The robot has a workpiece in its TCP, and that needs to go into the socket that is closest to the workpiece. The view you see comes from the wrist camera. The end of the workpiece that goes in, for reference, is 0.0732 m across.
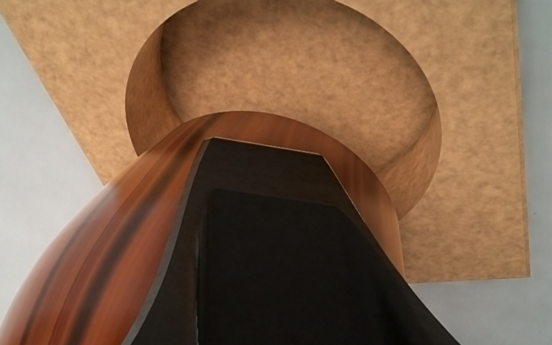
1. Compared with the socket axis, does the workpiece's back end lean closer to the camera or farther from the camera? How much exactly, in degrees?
1° closer

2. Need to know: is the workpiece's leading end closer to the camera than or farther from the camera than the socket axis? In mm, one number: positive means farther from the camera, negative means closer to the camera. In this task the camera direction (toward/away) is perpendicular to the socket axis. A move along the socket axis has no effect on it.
+16.0

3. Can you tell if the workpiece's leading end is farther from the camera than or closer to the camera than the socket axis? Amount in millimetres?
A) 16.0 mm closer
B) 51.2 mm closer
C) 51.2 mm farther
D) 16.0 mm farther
D

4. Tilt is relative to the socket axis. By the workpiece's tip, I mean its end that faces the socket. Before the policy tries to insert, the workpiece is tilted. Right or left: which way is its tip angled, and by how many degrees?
Right, 5 degrees

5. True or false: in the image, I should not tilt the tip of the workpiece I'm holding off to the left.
False
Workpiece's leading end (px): (266, 221)
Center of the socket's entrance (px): (277, 141)
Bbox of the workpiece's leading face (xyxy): [143, 107, 399, 310]
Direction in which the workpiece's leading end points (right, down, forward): [0.27, -0.65, 0.71]
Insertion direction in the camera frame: [0.20, -0.68, 0.70]
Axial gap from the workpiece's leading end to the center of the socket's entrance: 10.7 mm
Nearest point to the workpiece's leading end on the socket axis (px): (268, 170)
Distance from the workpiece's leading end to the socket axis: 16.2 mm
